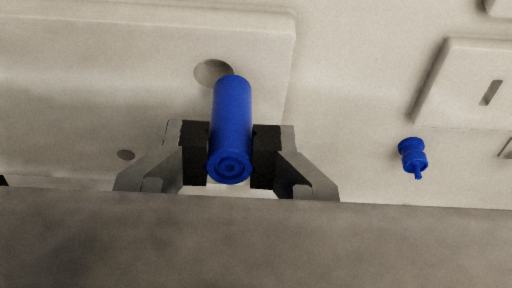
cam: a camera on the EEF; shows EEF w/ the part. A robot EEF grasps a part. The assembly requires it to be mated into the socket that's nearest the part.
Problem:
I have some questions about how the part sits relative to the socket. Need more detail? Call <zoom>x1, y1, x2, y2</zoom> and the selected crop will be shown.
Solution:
<zoom>110, 50, 310, 250</zoom>
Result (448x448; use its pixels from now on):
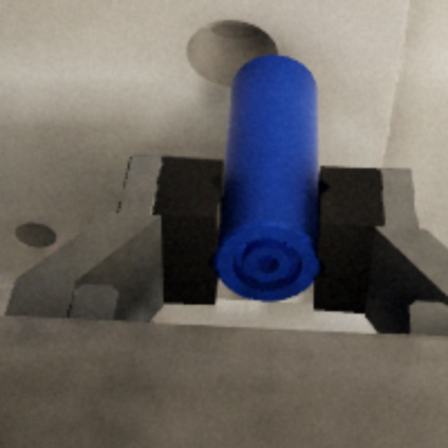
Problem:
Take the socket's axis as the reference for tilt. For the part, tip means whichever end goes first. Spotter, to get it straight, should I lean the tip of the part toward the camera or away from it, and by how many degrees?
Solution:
Toward the camera, 13°
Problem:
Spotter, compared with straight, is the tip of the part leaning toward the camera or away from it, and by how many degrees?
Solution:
Away from the camera, 13°
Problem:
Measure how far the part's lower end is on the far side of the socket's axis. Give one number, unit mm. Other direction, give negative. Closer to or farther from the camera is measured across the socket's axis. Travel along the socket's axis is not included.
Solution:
3.7
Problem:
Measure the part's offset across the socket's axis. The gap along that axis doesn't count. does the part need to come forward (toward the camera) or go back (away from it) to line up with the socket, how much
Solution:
forward, 3.7 mm
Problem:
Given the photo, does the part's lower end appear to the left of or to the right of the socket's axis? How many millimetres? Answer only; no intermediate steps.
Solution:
8.2 mm right
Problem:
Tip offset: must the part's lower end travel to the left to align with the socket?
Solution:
Yes
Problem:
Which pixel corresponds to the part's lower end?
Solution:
(274, 91)
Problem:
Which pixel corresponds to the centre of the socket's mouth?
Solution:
(232, 55)
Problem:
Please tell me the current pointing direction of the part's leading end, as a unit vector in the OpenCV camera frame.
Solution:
[-0.01, -0.62, 0.79]
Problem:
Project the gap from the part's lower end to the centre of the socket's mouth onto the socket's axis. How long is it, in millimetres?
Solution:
4.8 mm
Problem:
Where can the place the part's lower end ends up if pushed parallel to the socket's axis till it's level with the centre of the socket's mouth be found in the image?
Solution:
(275, 72)
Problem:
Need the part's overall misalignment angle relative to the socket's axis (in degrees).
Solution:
13
